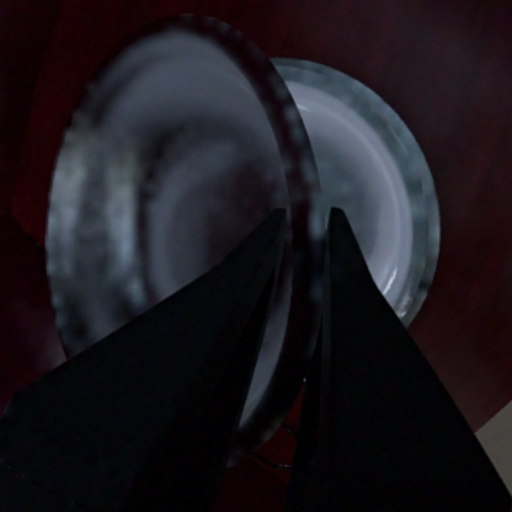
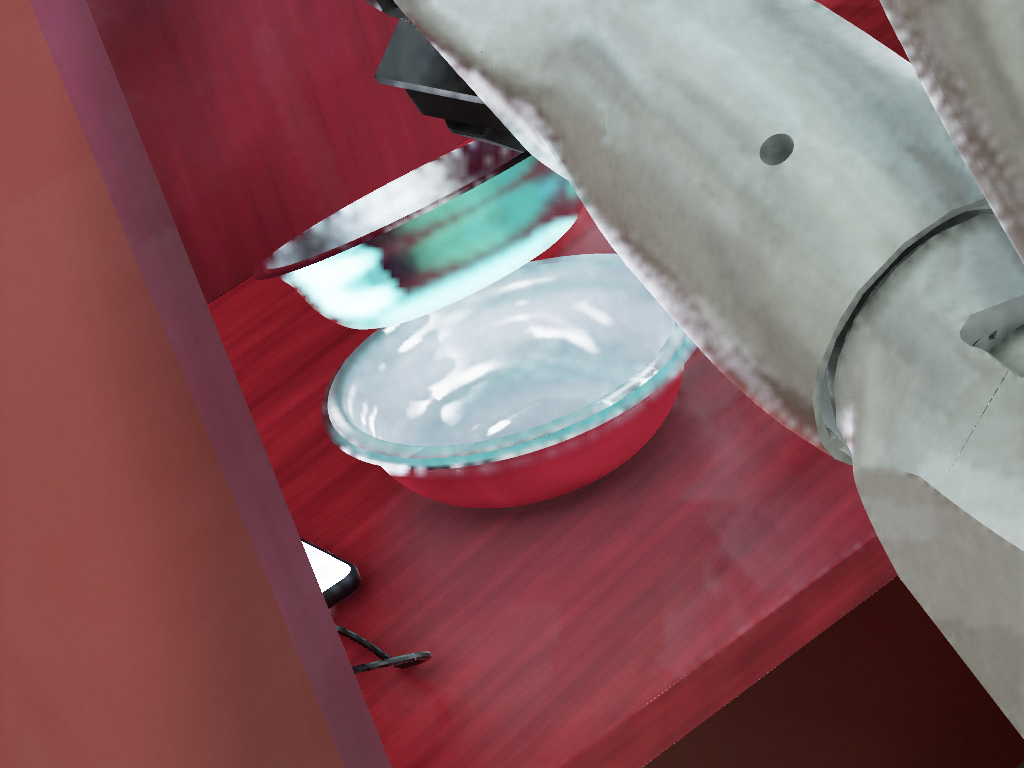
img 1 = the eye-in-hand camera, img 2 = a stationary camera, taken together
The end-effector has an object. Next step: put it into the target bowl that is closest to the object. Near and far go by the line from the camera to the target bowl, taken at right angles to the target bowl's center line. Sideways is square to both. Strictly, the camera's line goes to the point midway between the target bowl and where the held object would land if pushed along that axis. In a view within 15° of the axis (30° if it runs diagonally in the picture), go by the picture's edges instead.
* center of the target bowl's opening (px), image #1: [256, 232]
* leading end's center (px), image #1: [205, 243]
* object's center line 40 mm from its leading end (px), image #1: [130, 245]
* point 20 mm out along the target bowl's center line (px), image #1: [239, 239]
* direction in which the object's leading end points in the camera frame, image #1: [0.66, 0.03, 0.75]
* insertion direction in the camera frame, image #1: [0.45, -0.15, 0.88]
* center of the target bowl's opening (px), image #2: [507, 348]
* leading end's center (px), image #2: [469, 277]
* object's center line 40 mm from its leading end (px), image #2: [430, 200]
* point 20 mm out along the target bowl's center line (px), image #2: [495, 311]
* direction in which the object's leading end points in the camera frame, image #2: [0.44, 0.87, 0.19]
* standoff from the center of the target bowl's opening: 38.0 mm
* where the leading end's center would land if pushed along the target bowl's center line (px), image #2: [493, 347]
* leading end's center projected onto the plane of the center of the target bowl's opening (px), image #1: [243, 228]

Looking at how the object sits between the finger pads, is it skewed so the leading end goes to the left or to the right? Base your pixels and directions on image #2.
right

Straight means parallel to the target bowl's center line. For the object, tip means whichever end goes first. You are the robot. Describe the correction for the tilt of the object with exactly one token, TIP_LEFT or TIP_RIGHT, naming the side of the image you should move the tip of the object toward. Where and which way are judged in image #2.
TIP_LEFT

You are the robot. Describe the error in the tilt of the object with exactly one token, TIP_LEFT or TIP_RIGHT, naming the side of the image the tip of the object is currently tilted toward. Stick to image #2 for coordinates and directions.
TIP_RIGHT

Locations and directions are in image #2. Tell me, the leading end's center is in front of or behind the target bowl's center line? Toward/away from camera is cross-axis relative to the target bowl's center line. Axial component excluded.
behind

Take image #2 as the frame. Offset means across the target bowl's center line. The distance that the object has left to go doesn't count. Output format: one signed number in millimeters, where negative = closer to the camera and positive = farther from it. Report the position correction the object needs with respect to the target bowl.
-5.2

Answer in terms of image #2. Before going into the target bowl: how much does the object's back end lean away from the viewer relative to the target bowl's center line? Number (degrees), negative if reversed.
16

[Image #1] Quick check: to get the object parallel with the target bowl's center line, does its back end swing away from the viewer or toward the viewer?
toward

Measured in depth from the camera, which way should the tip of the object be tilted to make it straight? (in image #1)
Away from the camera
